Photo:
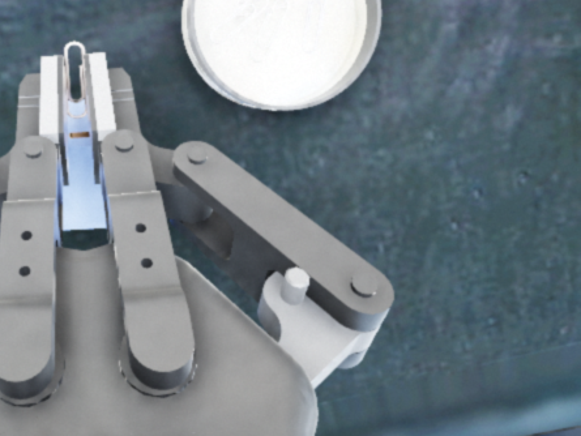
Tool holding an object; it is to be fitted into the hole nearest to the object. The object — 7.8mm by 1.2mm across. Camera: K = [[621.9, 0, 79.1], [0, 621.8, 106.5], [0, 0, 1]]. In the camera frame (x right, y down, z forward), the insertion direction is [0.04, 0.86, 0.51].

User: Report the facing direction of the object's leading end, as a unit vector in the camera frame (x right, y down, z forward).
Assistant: [0.06, 0.87, 0.50]

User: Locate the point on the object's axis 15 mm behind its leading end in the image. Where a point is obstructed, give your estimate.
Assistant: (74, 79)

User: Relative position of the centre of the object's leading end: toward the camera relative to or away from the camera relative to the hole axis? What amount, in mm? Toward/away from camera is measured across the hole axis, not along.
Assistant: away, 2 mm

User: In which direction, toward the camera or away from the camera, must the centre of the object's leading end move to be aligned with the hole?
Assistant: toward

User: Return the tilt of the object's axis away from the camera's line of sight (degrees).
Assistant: 59 degrees

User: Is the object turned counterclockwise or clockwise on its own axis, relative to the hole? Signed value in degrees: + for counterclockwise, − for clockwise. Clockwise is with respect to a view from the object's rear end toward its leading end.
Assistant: 0

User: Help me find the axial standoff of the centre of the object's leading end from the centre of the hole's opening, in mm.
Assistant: 5 mm

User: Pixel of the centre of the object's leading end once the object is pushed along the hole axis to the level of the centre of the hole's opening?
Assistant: (78, 132)

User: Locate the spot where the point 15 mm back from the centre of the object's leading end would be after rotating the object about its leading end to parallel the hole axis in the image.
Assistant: (75, 79)

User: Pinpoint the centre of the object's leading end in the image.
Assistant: (77, 118)

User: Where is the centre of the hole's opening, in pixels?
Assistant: (84, 134)

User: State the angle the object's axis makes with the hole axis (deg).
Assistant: 1 degree
